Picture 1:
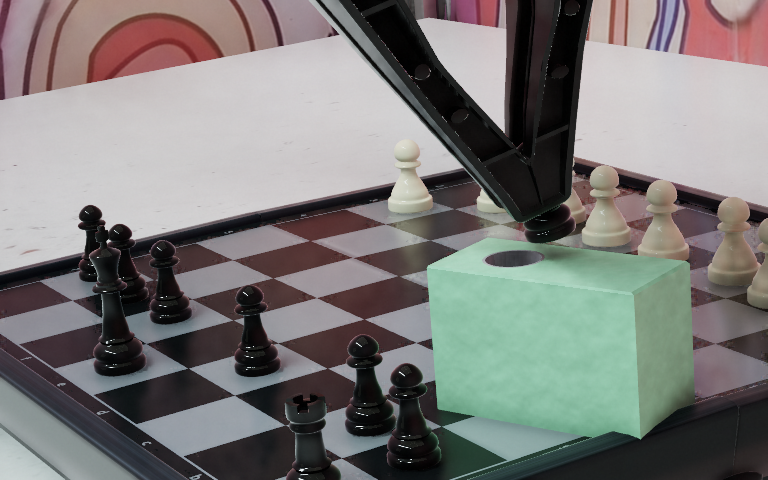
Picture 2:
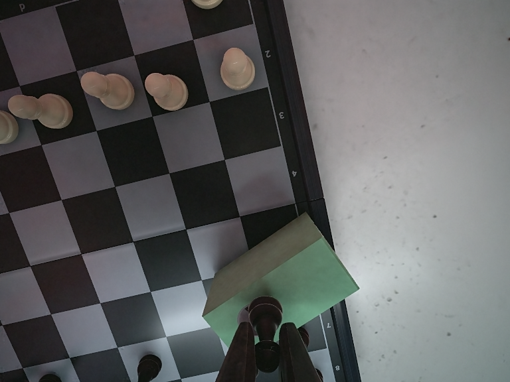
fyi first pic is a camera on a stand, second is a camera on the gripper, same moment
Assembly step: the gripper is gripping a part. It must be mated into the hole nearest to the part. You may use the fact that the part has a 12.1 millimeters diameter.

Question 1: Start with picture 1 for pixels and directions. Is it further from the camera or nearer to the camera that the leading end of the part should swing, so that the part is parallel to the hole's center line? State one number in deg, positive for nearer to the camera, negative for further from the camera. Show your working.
If it were straight, the part would be seen about 74° from end-on
It's seen about 70° from end-on
Its tail end leans 74 - 70 = 4° nearer to the camera, so its leading end points further from the camera
=> 4
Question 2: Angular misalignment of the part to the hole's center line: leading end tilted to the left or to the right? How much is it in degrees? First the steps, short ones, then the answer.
Leading end at x=551, y=233
10 mm back along its center line: x=540, y=194
If it were straight, that would be at x=548, y=191
The difference has a component of 8.7 px to the left
At about 4.33 px/mm, that's 8.7 / 4.33 = 2.0 mm
Its tail end leans asin(2.0 / 10) = 12° that way, so its leading end points to the right
=> 12° right
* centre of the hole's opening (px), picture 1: x=513, y=258
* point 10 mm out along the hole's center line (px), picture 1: x=510, y=217
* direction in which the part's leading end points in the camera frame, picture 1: [0.28, 0.90, 0.32]
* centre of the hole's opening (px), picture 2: x=256, y=320
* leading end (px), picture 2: x=265, y=308
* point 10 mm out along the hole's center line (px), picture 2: x=256, y=338
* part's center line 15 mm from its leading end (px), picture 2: x=266, y=345
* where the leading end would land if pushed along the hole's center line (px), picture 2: x=264, y=299
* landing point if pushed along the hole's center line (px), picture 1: x=552, y=256
